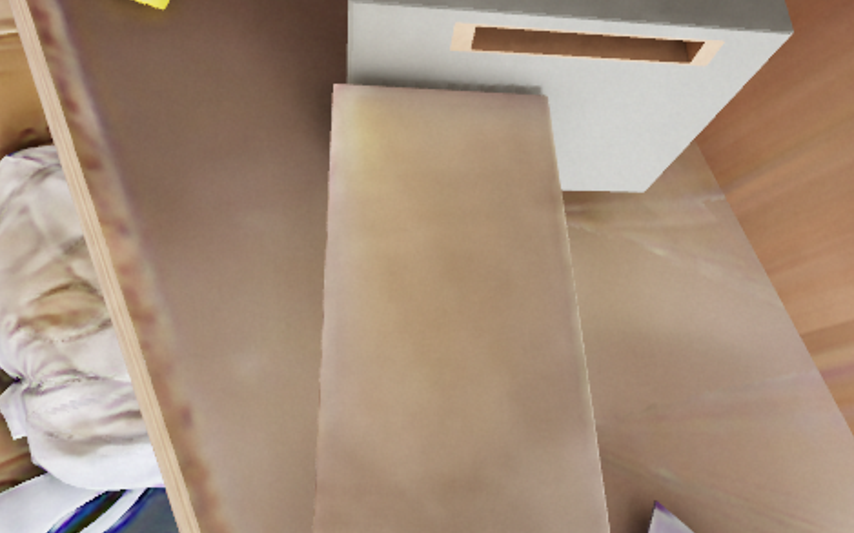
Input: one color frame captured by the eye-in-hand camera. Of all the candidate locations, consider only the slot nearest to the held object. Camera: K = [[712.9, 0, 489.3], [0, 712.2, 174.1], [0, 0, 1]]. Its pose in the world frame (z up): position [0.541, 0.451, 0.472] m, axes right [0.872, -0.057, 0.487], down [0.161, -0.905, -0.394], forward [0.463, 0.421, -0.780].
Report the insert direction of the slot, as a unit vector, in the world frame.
[0.00, 1.00, 0.00]

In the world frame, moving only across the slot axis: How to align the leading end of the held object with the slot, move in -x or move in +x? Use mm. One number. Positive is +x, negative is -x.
19.3

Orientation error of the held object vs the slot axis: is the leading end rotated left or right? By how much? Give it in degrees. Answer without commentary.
Left, 1.6°

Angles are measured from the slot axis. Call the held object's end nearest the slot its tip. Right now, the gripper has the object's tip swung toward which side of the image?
Left

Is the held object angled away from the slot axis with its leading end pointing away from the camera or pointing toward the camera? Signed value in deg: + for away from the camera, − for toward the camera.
5.2

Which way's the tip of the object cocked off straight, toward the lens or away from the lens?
Away

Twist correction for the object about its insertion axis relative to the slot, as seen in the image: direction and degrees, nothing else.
counterclockwise 3.1°

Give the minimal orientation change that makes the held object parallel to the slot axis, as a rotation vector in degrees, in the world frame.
[5, 0, 2]

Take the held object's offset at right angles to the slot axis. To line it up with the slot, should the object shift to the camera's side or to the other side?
the camera's side

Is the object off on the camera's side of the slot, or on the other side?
the other side

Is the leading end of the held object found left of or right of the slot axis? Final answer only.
Left

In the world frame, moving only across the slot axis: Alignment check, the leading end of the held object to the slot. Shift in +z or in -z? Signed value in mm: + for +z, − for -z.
25.1

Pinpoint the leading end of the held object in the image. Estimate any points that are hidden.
(443, 95)

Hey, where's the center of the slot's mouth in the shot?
(588, 45)

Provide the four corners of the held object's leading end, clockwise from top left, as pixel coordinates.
(334, 77), (549, 94), (540, 112), (332, 96)

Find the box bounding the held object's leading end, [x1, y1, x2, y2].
[332, 77, 549, 112]

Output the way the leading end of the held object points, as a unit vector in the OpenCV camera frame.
[-0.08, -0.86, 0.50]

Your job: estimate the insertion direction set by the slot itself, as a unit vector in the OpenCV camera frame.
[-0.06, -0.91, 0.42]

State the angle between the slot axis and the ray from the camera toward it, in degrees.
55.7°

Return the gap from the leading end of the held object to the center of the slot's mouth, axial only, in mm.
2.0 mm

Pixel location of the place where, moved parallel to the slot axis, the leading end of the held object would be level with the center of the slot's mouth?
(442, 87)

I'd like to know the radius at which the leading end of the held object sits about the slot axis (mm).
31.7 mm
